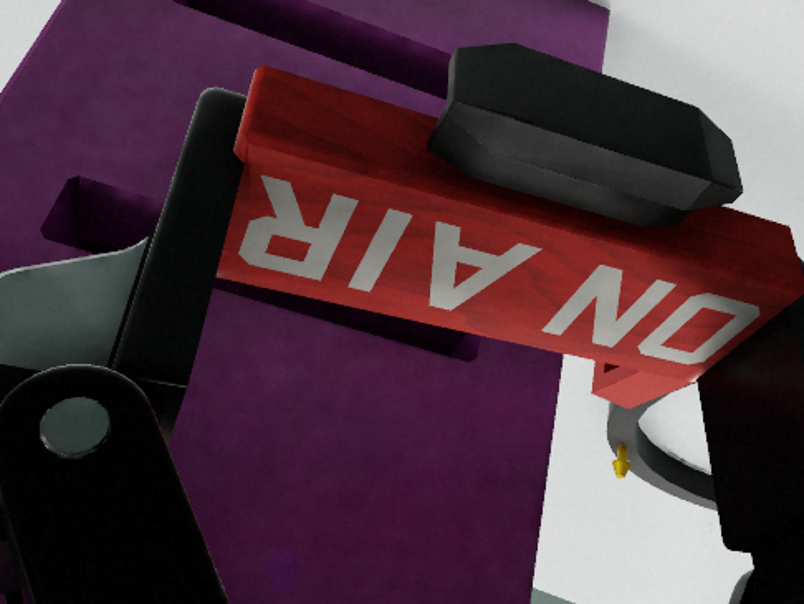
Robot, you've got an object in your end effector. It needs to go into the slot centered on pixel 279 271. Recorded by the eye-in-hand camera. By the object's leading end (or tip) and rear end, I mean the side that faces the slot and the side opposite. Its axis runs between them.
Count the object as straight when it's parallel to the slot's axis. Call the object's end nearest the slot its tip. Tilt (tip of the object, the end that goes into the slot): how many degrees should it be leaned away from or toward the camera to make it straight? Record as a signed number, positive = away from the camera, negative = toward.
9°

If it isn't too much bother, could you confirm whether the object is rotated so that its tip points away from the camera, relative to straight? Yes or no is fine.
No

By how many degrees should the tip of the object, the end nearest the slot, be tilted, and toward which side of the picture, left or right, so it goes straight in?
2° to the right

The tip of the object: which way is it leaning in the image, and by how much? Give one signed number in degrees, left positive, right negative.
2°

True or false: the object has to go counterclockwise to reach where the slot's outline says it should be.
False.

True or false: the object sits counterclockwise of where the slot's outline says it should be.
True.

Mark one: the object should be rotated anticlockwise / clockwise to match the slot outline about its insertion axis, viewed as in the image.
clockwise

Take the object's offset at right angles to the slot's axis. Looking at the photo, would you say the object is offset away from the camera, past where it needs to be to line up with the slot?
No

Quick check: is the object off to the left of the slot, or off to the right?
It's off to the right.

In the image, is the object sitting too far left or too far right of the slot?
Right

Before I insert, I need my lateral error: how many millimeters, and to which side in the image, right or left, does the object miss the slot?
29.3 mm, right
